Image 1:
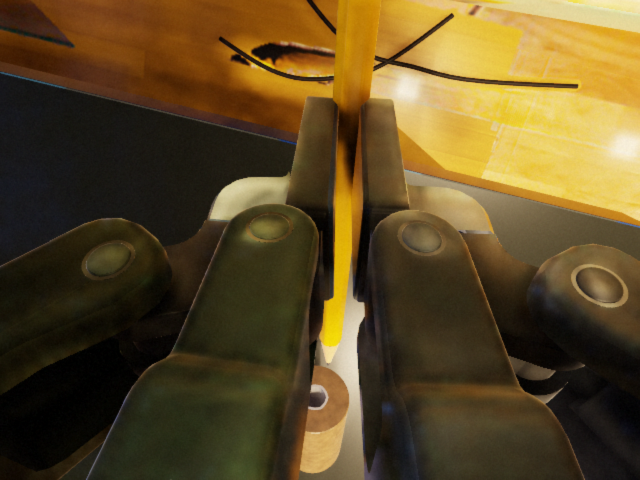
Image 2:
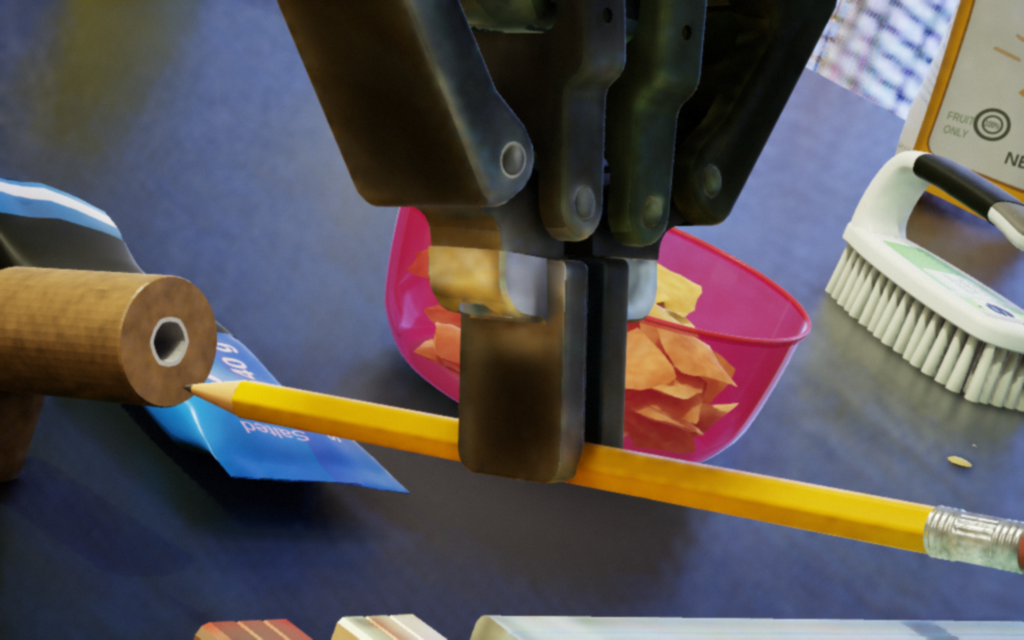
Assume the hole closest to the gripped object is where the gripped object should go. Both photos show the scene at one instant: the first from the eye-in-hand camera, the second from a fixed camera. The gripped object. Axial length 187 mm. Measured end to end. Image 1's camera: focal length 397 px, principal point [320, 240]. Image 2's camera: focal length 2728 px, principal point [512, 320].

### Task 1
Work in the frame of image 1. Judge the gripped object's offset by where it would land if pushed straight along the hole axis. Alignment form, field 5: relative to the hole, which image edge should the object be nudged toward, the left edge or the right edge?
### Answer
Left edge

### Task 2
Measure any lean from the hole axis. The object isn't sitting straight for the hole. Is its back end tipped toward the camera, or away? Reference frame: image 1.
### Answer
Away

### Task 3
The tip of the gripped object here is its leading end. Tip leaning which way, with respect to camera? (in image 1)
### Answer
Toward the camera.

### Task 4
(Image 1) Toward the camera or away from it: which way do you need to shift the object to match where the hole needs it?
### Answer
Toward
